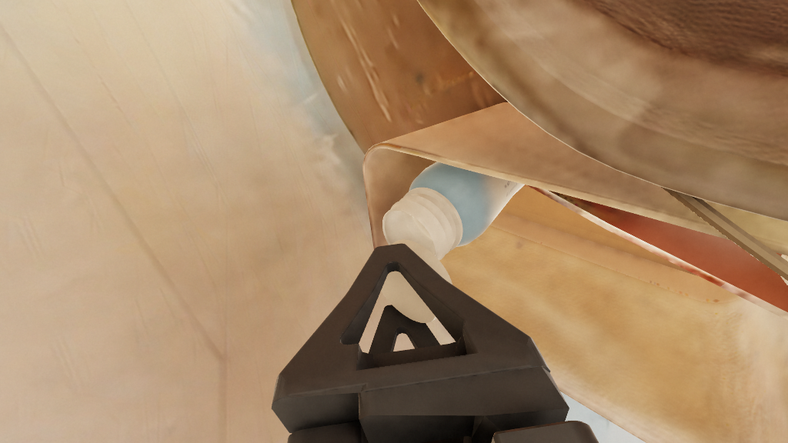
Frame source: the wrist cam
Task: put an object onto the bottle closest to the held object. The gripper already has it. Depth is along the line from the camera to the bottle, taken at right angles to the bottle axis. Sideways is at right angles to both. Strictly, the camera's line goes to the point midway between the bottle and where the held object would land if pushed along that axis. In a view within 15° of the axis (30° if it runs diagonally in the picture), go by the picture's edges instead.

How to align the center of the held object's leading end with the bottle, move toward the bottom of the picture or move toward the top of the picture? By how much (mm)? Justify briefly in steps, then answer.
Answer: Leading end at (419, 273), bottle at (407, 239)
Gap along the axis ≈ 2.2 mm
Pushed straight on, it lands at (421, 270)
Its miss has a component of 32.5 px toward the bottom of the picture
Scale that way ≈ 1.99 px/mm
Offset = 32.5 / 1.99 = 16.3 mm
=> Up, 16.3 mm
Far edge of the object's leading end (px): (404, 285)
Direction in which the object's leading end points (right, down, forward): [0.66, -0.49, 0.57]
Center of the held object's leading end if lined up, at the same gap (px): (404, 242)
